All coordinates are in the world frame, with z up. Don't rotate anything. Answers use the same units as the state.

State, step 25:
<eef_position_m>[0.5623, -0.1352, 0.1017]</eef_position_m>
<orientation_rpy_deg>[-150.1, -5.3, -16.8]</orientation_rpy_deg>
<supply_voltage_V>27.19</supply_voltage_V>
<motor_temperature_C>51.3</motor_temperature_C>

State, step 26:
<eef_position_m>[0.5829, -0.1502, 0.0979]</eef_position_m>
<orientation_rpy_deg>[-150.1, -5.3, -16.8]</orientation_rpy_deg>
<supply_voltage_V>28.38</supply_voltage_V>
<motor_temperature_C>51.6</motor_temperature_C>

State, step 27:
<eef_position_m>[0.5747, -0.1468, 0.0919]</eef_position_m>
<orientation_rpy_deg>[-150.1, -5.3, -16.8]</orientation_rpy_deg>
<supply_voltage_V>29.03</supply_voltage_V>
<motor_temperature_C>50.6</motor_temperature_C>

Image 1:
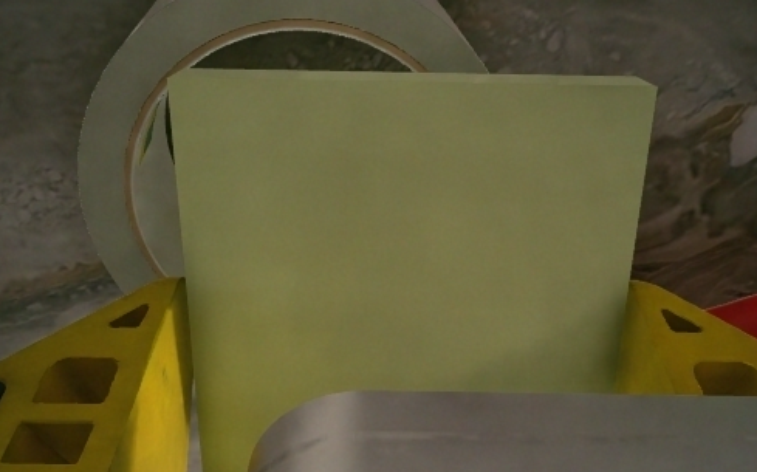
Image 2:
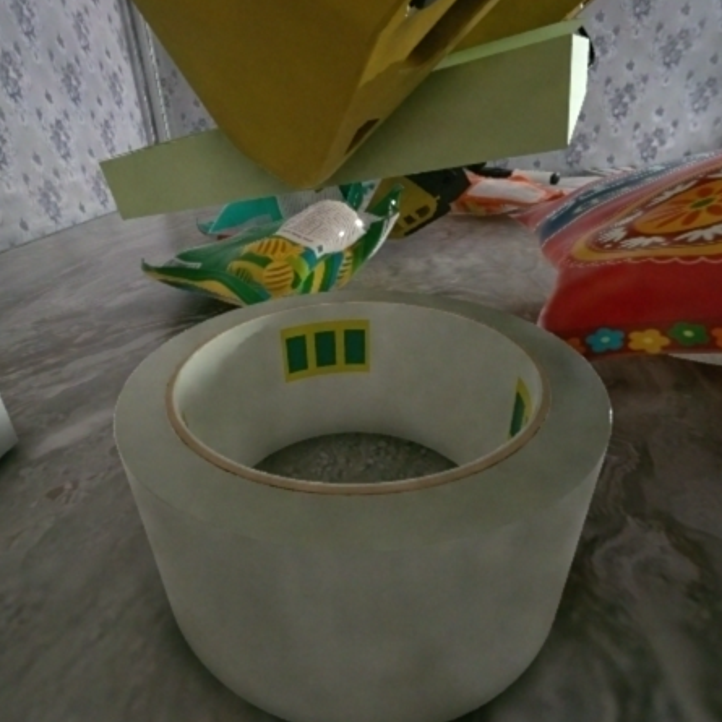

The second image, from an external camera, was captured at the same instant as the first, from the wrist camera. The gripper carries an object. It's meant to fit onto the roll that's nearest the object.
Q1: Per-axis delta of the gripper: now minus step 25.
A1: [0.0124, -0.0116, -0.0098]
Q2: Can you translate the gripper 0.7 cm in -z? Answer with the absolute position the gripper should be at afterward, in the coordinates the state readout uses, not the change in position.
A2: [0.5747, -0.1468, 0.0849]
